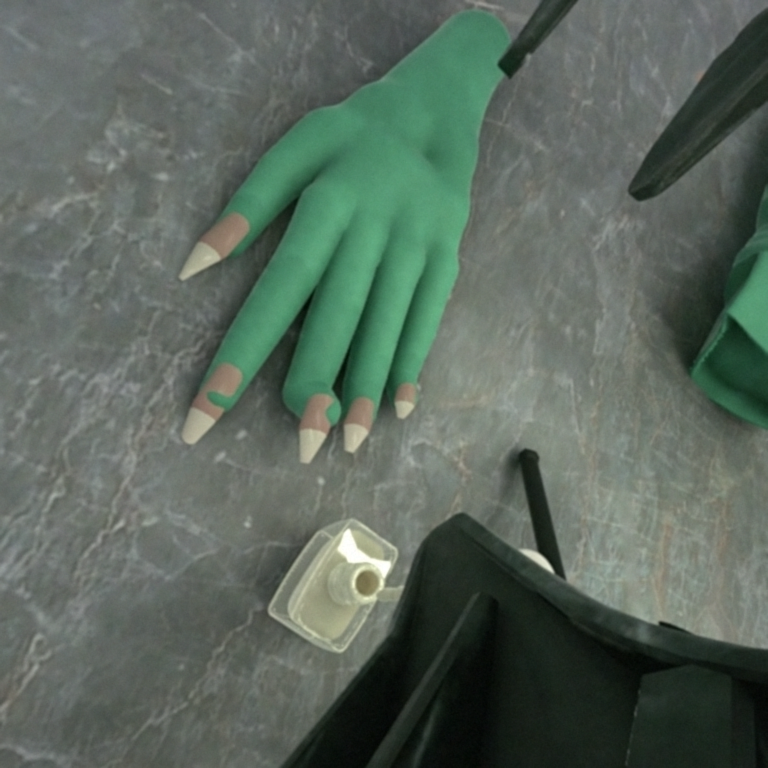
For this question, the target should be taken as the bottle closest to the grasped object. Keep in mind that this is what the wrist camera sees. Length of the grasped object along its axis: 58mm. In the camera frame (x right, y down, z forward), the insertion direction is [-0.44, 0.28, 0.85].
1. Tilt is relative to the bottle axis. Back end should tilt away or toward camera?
toward
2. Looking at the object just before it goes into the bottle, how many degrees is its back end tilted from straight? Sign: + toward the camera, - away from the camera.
-4°
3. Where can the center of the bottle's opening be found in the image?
(367, 582)
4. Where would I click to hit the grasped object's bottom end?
(379, 594)
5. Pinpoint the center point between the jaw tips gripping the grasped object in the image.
(517, 549)
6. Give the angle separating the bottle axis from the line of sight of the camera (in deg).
25
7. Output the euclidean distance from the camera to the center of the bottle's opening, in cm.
18.1 cm
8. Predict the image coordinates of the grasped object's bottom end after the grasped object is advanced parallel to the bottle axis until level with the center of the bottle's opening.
(367, 594)
